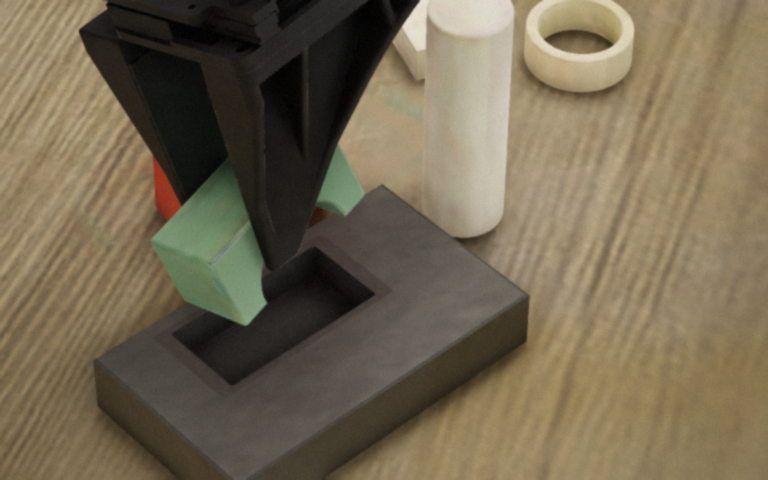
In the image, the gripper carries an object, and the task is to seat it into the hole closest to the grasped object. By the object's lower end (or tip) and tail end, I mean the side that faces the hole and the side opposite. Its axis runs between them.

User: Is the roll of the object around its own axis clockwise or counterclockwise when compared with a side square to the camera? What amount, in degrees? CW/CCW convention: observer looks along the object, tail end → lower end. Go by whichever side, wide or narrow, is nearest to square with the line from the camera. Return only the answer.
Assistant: Counterclockwise, 27°
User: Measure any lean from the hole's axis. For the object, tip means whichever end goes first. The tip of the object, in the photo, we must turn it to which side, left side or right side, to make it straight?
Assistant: left
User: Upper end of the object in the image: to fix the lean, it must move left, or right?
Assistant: right
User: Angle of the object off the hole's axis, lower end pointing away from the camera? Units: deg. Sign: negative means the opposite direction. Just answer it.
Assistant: -2
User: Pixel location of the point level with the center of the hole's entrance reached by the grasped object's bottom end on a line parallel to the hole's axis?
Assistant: (277,311)
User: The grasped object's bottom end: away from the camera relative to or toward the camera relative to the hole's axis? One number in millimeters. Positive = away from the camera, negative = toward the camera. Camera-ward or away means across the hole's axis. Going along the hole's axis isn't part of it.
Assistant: 1
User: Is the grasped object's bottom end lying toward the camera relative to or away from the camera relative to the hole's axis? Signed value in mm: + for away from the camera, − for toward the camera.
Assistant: 1
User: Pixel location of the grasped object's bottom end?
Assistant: (275,248)
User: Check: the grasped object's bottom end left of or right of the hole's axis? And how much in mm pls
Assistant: Right, 1 mm
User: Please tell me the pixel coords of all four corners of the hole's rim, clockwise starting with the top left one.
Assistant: (170,334), (314,245), (376,294), (231,386)
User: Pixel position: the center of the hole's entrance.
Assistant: (274,314)
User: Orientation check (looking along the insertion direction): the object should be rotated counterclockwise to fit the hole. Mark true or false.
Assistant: False
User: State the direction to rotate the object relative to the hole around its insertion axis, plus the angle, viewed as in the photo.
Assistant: clockwise, 7°
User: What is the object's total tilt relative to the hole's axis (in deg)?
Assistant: 21°
